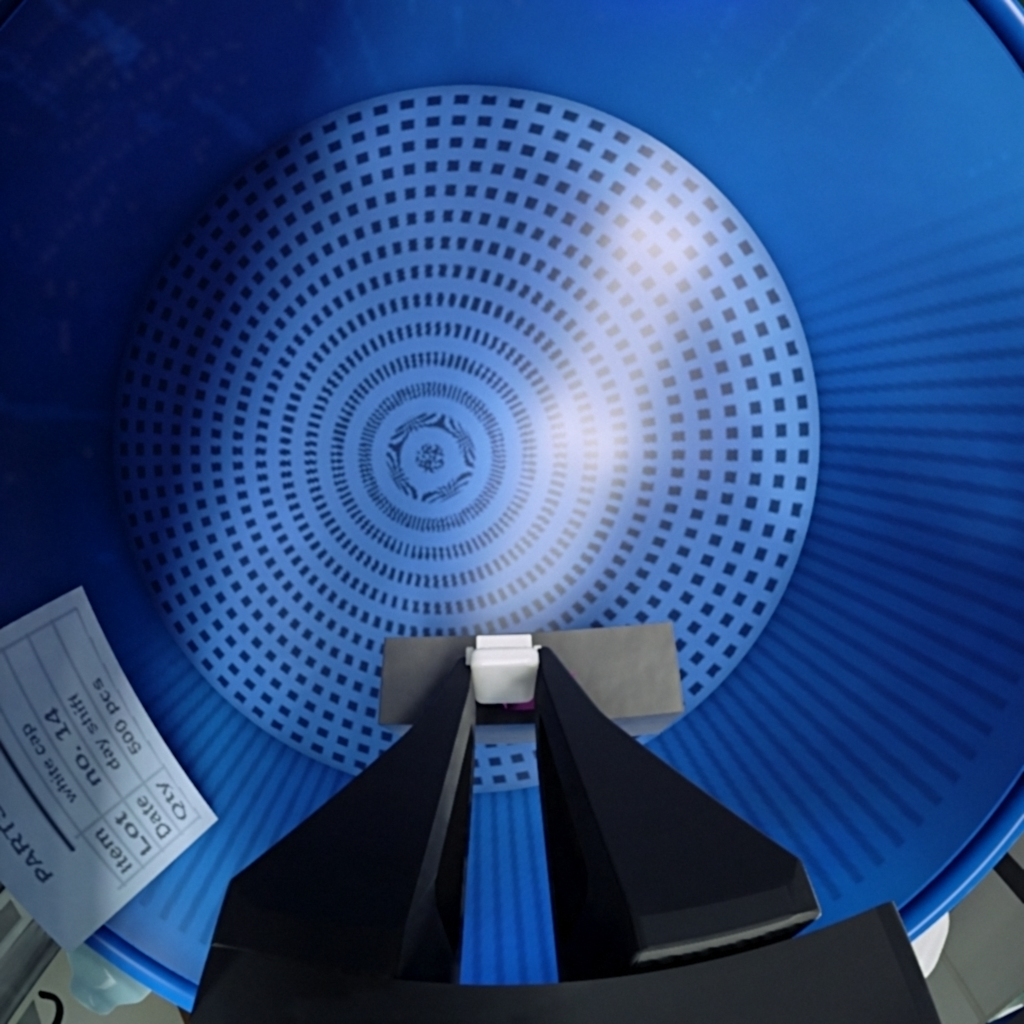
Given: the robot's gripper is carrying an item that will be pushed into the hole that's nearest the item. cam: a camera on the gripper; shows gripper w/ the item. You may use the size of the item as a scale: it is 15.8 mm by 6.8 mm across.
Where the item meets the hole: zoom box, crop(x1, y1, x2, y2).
crop(400, 590, 590, 780)
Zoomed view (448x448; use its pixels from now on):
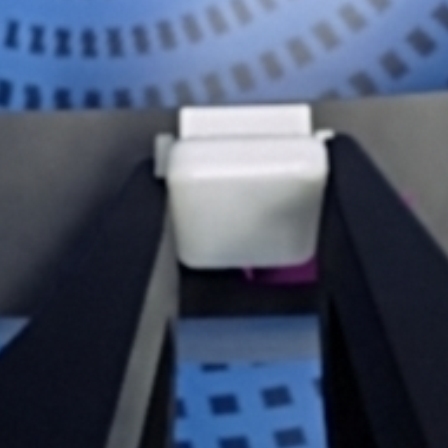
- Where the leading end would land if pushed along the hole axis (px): (250, 248)
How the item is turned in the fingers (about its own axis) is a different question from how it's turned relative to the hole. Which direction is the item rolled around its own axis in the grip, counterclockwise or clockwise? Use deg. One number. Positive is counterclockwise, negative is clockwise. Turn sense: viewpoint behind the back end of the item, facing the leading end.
+1.5
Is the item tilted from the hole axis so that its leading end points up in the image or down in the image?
Down
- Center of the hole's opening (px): (316, 244)
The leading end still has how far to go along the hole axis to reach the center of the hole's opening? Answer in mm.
Hard to tell from nearly end-on: about 0 to 7 mm. A side view would settle it.
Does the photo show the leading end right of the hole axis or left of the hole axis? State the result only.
Left
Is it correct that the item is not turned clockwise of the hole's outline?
Yes
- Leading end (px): (245, 238)
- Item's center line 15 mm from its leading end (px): (245, 180)
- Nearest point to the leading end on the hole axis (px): (313, 234)
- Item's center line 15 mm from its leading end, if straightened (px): (225, 201)
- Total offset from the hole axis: 6.9 mm
